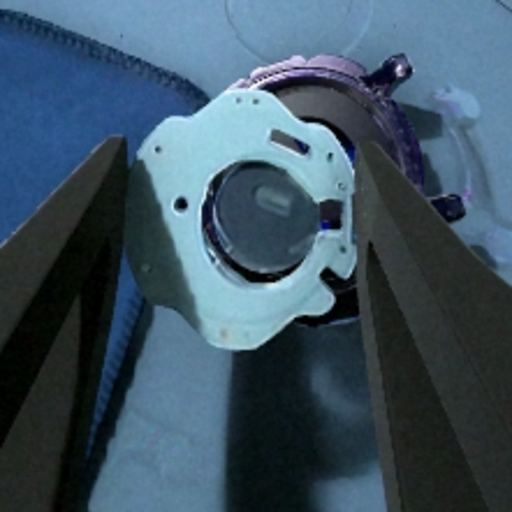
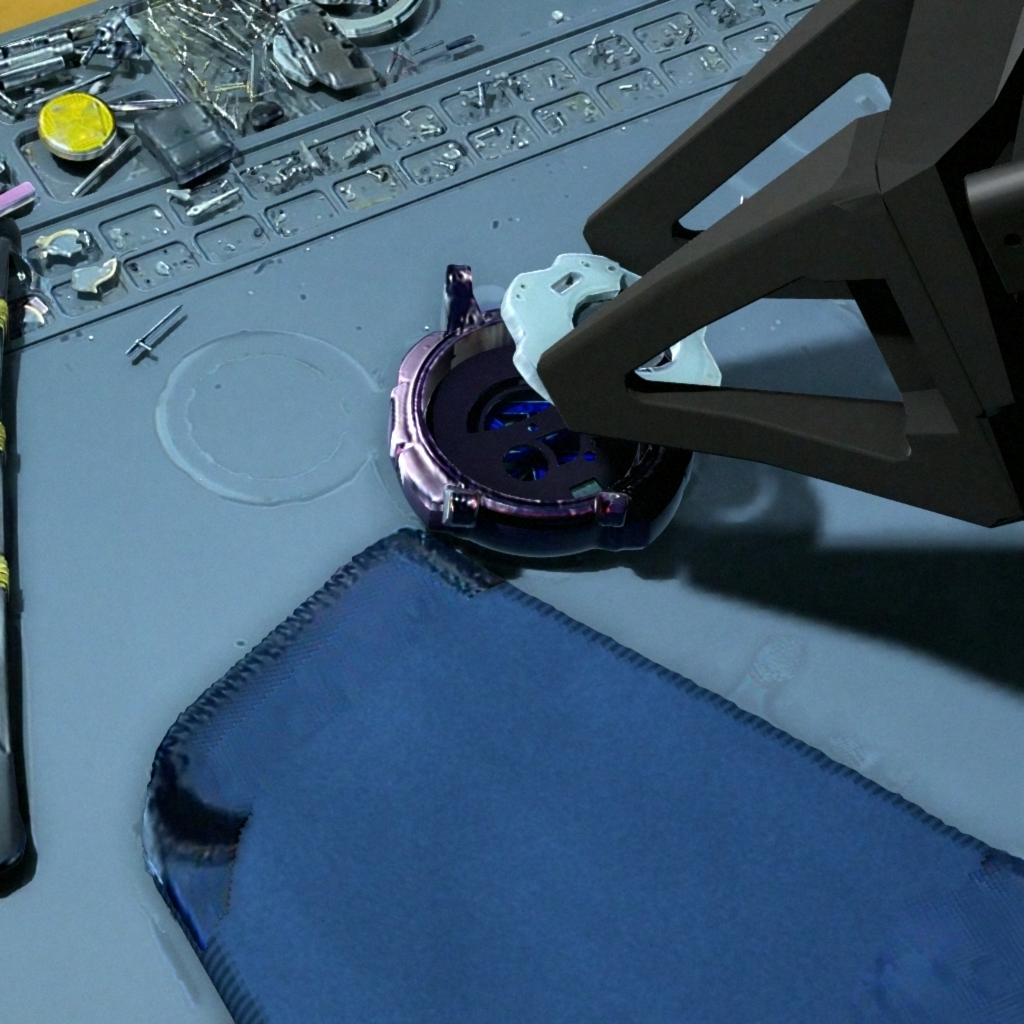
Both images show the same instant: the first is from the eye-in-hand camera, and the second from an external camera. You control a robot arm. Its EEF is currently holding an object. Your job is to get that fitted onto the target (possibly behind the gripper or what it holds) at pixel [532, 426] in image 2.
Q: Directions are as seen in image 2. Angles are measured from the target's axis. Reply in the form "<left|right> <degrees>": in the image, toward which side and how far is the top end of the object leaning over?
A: right 15
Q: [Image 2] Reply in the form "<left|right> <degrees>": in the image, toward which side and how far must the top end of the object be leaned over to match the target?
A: left 15
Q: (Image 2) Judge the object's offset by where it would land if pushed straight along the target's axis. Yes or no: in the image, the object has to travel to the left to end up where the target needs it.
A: Yes
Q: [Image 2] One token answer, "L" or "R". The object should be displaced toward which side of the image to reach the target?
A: L
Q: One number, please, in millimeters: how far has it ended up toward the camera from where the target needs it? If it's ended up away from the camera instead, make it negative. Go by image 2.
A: +8.4 mm
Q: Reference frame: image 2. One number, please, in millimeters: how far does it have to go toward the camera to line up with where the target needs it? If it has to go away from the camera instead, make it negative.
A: -8.4 mm
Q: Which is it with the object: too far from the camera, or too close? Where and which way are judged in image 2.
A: Too close to the camera, 8.4 mm.
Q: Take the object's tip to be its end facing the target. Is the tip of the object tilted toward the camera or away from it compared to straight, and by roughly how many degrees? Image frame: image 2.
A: Toward the camera, 8°
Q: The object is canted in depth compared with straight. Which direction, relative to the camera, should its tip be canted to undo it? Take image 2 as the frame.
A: Away from the camera
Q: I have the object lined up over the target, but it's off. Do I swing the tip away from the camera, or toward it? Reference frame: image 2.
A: Away from the camera.
